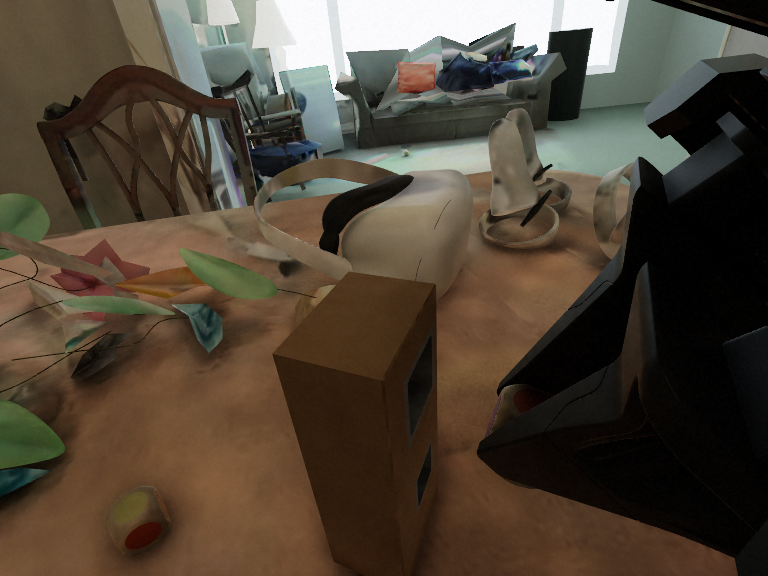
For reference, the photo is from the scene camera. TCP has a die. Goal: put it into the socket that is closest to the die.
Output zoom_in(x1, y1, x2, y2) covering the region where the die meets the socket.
zoom_in(280, 250, 530, 500)
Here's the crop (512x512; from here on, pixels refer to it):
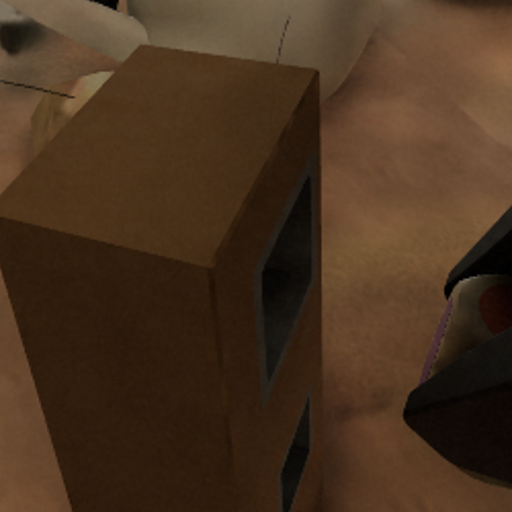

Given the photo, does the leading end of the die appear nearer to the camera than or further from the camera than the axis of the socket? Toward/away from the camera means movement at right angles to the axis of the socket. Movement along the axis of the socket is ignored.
Nearer

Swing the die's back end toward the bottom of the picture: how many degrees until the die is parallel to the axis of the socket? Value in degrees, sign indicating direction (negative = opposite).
-9.6

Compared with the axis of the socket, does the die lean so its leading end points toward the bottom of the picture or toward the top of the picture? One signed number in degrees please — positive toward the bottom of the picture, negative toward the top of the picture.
-9.6

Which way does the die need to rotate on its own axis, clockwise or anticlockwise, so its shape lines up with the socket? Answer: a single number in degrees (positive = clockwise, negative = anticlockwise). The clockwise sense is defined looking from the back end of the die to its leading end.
-10.0

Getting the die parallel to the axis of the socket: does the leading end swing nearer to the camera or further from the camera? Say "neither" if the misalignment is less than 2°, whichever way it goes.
Further

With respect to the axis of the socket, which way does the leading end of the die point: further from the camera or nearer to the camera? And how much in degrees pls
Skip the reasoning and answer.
Nearer, 7.4°

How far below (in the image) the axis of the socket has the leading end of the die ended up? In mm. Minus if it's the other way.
+5.2
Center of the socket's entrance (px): (289, 275)
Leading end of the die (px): (434, 345)
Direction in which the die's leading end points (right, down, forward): [-0.90, -0.33, 0.28]
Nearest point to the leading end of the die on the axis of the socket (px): (444, 312)
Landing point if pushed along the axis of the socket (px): (264, 302)
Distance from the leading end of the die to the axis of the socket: 13.6 mm
